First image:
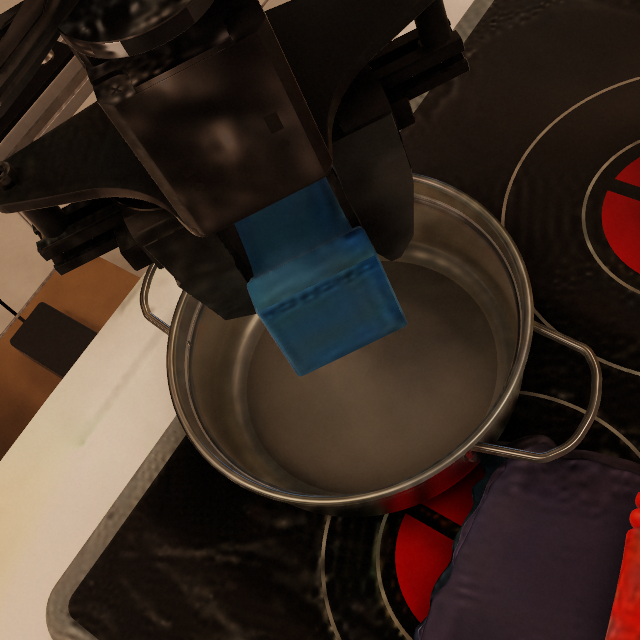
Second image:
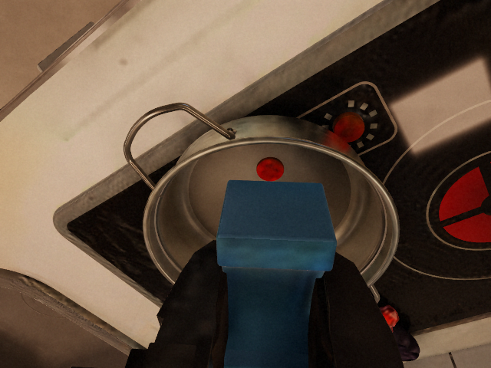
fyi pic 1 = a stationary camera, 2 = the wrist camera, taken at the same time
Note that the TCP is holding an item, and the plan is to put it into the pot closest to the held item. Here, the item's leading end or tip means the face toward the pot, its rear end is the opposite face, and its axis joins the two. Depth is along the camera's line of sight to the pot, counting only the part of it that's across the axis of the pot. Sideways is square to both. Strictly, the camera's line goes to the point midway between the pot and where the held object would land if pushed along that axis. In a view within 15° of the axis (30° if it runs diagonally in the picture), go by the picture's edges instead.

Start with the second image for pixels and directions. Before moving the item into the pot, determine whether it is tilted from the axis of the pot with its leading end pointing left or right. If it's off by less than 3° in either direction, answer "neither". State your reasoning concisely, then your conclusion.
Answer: Leading end at [270, 255]
20 mm back along its center line: [270, 301]
If it were straight, that would be at [270, 305]
The difference has a component of 0.5 px right
At about 3.29 px/mm, that's 0.5 / 3.29 = 0.2 mm
Its rear end leans asin(0.2 / 20) = 1° that way, so its leading end points left
Answer: neither
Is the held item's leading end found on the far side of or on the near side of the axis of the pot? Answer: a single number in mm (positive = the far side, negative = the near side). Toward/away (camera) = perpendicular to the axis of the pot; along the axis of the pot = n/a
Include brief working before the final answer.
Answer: The second image: leading end at [270, 255], pot at [267, 247]
The first image: leading end at [315, 266], pot at [340, 321]
Let g be the gap along the axis, d the offset away from the second image's camera, and s the offset to the right in the second image
s ≈ 1.1 mm
In the second image it looks 2.8 mm out along the axis: 0.74 g + 0.68 d = 2.8
In the first image it looks 15.6 mm out along the axis: 0.54 g - 0.84 d - 0.04 s = 15.6
Solving: g = 13.1 mm, d = -10.2 mm
Answer: -10.2
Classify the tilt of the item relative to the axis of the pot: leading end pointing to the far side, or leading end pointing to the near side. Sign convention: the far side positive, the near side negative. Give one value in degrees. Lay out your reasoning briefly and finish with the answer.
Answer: If it were straight, the item would be seen about 49° from end-on
It's seen about 42° from end-on
Its rear end leans 49 - 42 = 7° to the near side, so its leading end points to the far side
Answer: +7
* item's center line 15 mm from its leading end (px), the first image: [296, 229]
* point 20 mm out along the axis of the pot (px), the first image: [318, 283]
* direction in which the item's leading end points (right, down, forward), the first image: [0.32, 0.56, 0.77]
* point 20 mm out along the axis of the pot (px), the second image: [267, 289]
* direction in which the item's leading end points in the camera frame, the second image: [0.06, -0.51, 0.86]
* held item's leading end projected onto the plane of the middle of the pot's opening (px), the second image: [270, 229]
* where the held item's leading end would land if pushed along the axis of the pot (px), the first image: [329, 291]
